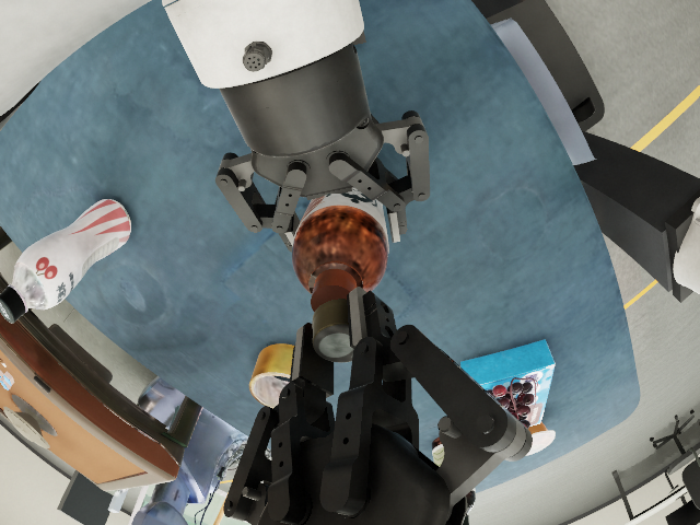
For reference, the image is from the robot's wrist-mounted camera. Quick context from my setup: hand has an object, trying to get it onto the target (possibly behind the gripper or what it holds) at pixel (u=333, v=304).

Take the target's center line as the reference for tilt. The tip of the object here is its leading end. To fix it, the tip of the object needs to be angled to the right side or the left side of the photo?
It needs to be angled to the right side.
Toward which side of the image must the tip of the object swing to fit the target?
Right
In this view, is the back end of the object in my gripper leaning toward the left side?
No
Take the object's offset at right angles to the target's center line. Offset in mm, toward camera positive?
-4.1 mm
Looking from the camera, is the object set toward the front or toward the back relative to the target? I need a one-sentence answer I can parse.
It is set toward the back.
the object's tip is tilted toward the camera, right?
yes
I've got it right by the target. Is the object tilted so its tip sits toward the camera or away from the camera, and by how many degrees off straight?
Tip toward the camera, 4°
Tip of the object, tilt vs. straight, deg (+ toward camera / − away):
4°
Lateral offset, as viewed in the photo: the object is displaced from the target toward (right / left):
Right
